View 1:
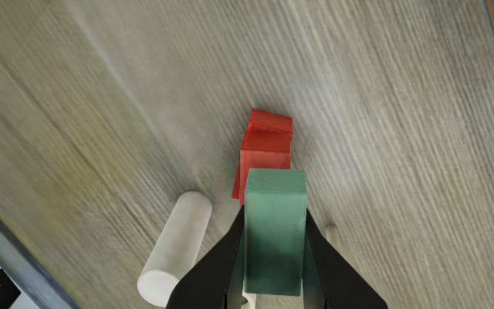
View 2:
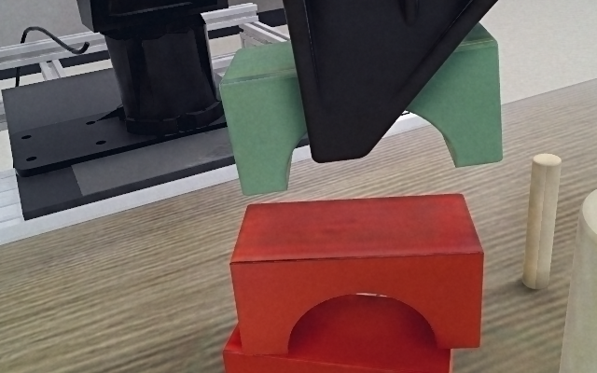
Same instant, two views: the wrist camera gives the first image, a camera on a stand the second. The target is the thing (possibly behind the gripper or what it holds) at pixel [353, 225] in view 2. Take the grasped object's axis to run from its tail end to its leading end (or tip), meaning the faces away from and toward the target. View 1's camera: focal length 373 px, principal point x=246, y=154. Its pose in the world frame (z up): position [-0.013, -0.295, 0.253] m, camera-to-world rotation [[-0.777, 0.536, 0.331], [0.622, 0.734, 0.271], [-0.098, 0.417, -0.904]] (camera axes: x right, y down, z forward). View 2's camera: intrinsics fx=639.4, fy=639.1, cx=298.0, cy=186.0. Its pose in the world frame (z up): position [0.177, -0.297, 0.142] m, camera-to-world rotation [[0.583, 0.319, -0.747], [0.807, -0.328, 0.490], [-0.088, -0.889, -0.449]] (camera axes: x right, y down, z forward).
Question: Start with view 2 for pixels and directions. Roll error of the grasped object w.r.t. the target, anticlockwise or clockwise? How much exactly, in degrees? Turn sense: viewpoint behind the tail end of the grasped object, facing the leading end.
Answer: 0°
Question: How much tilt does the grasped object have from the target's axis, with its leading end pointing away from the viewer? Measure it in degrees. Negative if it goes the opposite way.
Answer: 0
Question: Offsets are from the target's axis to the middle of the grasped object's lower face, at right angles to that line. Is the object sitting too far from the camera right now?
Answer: Yes
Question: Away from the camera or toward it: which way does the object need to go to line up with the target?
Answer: toward
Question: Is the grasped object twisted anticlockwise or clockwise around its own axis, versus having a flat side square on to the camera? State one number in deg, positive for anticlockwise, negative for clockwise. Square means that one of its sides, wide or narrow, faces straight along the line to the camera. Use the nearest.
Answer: 0
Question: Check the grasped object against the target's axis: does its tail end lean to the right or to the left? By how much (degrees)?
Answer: 5° left
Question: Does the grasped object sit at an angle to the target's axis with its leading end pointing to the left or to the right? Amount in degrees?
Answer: 5° right
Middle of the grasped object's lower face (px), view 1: x=275, y=217
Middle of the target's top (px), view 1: x=263, y=196
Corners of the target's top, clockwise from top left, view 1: x=238, y=149, x=291, y=151, x=286, y=238, x=239, y=235
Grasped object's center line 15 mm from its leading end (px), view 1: x=274, y=232
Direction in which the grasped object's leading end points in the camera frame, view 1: [0.09, -0.34, 0.94]
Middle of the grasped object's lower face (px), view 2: x=367, y=154
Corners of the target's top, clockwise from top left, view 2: x=244, y=203, x=463, y=191, x=486, y=252, x=228, y=263
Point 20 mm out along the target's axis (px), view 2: x=349, y=153
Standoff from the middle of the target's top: 16.0 mm
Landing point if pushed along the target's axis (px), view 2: x=369, y=210
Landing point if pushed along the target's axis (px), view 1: x=275, y=202
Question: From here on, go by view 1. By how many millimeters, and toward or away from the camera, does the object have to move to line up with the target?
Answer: 4.1 mm toward the camera.
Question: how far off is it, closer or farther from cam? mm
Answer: farther, 4.1 mm
